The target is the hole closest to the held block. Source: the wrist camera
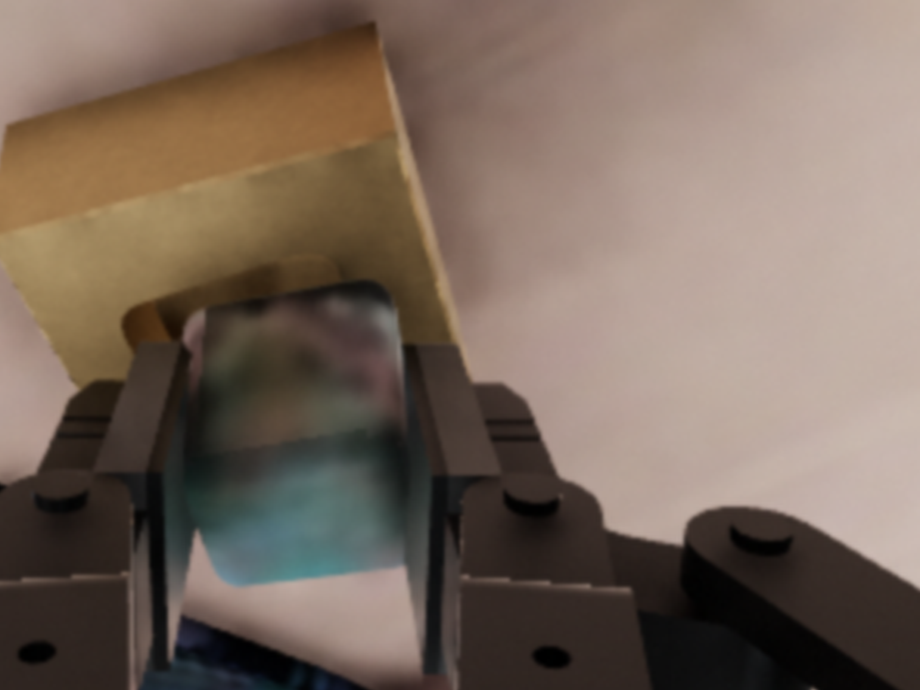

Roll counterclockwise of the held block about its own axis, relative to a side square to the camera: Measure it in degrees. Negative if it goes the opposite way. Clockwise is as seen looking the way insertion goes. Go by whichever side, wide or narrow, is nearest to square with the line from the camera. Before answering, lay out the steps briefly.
Across its leading end, its midline runs from (206, 366) to (399, 343)
Square to the camera, that would run from (203, 354) to (399, 356)
So it's rolled about 11° counterclockwise
So: 11

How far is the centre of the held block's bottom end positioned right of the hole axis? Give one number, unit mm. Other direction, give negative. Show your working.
Leading end at (301, 355), hole at (253, 358)
Gap along the axis ≈ 1.2 mm
Pushed straight in, it lands at (301, 348)
Its miss has a component of 48.5 px right
Scale that way ≈ 7.94 px/mm
Offset = 48.5 / 7.94 = 6.1 mm
So: 6.1

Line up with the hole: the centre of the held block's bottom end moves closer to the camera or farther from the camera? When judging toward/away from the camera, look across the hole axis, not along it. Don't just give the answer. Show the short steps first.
Leading end at (301, 355), hole at (253, 358)
Gap along the axis ≈ 1.2 mm
Pushed straight in, it lands at (301, 348)
Its miss has a component of 7.2 px closer to the camera
Scale that way ≈ 5.57 px/mm
Offset = 7.2 / 5.57 = 1.3 mm
So: Farther

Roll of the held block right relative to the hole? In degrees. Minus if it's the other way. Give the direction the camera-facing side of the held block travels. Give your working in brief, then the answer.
Across its leading end, its midline runs from (206, 366) to (399, 343)
Matched to the hole, that would run from (208, 372) to (397, 337)
So it's rolled about 5° right
So: 5

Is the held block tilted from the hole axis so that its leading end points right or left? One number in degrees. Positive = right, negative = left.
4

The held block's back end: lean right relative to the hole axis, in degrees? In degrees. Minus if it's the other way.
-4

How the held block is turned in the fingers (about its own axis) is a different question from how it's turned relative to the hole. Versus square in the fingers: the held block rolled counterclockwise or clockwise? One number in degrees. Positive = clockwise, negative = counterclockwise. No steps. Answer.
-11

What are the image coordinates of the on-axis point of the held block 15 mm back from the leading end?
(300, 449)

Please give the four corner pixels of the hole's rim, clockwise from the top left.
(105, 303), (329, 246), (387, 407), (187, 454)

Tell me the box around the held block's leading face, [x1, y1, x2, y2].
[181, 268, 412, 431]

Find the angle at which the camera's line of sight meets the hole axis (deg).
46

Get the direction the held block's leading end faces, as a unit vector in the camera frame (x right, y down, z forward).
[0.01, -0.71, 0.71]

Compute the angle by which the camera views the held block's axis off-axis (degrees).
47
